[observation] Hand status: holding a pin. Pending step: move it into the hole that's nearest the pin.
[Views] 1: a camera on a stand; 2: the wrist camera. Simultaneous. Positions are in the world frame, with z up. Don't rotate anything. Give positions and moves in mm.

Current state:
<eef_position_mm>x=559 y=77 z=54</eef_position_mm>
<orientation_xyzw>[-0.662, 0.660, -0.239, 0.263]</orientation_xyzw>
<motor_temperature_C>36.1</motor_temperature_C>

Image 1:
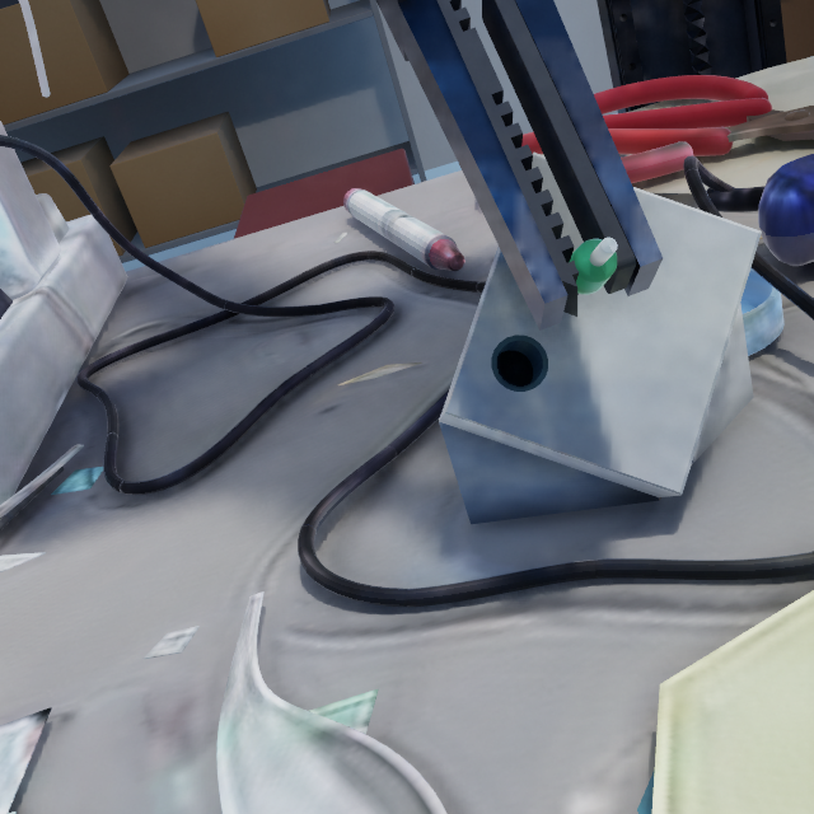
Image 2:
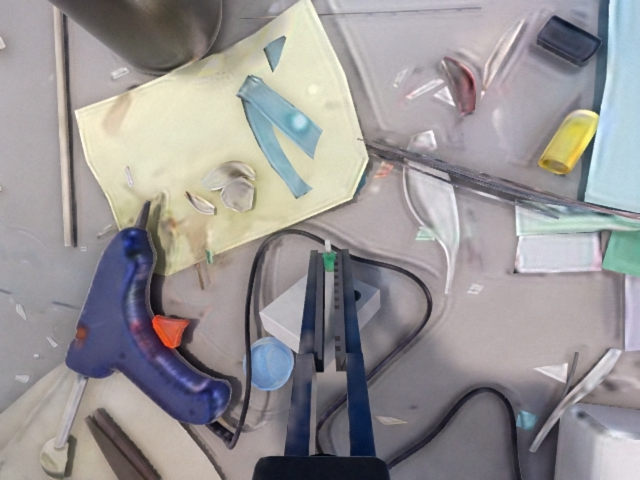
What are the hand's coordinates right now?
x=559 y=77 z=54
